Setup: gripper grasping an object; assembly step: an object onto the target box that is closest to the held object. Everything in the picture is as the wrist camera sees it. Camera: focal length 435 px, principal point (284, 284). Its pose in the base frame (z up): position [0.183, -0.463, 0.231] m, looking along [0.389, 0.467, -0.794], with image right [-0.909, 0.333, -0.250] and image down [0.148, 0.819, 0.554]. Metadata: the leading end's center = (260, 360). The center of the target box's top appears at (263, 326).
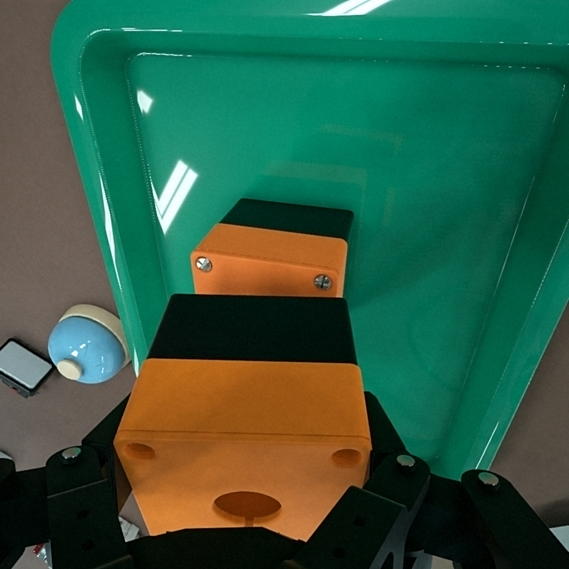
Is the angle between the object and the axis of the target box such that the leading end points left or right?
Left

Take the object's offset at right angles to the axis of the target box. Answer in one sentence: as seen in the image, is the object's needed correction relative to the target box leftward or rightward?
Its needed correction is leftward.

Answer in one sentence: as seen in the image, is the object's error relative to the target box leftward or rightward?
Its error is rightward.

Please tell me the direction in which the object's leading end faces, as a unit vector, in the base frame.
[0.20, -0.13, -0.97]

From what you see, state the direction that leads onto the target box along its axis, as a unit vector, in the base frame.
[0.00, 0.00, -1.00]

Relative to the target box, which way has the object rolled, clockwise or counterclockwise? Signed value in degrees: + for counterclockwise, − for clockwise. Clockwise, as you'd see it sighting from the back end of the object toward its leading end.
-1

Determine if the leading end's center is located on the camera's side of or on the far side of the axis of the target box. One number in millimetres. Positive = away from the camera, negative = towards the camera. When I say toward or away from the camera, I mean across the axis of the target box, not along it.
-6

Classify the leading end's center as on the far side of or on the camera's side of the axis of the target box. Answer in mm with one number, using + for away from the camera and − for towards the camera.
-6

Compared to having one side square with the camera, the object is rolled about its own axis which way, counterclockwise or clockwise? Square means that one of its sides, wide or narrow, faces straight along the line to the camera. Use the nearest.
Counterclockwise

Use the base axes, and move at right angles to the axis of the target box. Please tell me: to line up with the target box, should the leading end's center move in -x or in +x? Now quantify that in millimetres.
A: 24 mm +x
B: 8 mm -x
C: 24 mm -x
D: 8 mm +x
D
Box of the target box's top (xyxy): [188, 250, 339, 392]
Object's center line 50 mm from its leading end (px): (251, 466)
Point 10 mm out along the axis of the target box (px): (257, 338)
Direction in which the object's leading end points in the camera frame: [0.02, -0.61, 0.79]
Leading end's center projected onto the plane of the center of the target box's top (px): (276, 321)
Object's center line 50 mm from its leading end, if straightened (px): (219, 458)
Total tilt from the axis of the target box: 13°
